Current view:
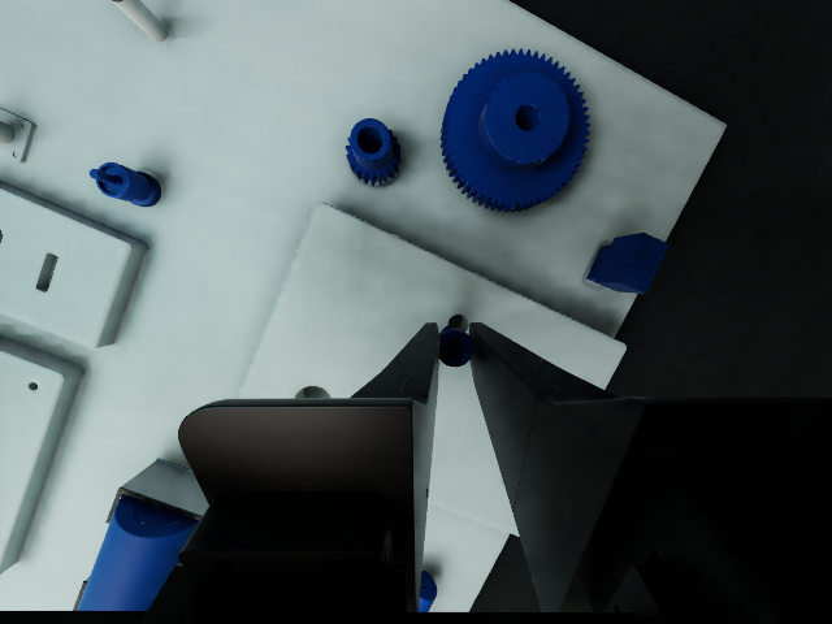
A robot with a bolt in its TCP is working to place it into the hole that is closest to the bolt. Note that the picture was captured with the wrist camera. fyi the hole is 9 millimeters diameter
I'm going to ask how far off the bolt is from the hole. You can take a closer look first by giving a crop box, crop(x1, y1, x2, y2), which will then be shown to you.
crop(380, 260, 510, 390)
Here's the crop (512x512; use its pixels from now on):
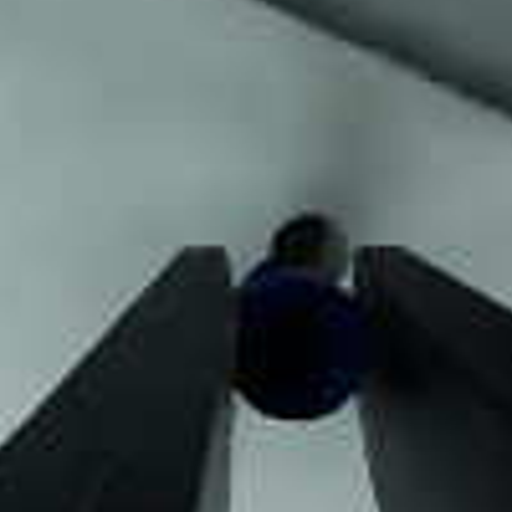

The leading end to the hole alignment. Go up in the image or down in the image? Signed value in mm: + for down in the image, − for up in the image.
-4

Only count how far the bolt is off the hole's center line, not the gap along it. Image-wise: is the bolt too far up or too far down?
Too far down

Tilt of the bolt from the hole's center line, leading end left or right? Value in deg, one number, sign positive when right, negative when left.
6

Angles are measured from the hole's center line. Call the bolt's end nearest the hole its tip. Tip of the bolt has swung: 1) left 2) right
2

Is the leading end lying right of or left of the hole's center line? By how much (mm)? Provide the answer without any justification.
Left, 4 mm

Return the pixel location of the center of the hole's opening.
(310, 254)

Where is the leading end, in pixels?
(277, 294)

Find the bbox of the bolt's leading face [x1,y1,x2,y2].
[240, 258, 314, 330]

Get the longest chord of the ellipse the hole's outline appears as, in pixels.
82 px

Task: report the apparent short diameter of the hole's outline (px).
79 px

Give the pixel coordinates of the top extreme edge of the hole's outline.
(311, 214)

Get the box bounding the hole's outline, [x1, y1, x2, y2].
[270, 214, 351, 294]

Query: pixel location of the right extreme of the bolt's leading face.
(314, 295)

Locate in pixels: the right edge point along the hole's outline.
(351, 254)

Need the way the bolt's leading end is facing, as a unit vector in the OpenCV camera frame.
[0.05, -0.10, 0.99]

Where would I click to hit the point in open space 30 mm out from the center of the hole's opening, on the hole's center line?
(376, 312)

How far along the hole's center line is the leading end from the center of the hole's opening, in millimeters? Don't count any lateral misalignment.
Hard to tell from nearly end-on: probably 0 to 12 mm. A side view would settle it.

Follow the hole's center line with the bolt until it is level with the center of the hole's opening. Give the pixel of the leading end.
(275, 293)

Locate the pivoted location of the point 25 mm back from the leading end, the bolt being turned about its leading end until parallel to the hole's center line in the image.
(321, 350)
